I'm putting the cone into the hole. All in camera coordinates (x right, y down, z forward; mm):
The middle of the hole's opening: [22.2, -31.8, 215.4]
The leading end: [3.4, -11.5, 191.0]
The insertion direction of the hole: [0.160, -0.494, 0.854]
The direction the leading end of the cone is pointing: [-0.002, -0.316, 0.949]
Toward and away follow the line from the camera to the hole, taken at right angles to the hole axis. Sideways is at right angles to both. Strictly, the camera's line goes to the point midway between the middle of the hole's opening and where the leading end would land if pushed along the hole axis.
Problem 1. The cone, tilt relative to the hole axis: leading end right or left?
left
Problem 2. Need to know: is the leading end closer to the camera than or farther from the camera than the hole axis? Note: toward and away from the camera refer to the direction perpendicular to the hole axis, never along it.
farther
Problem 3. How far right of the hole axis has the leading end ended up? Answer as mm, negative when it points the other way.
-12.2
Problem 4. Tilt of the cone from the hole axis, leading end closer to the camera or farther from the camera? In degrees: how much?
farther, 13.4°
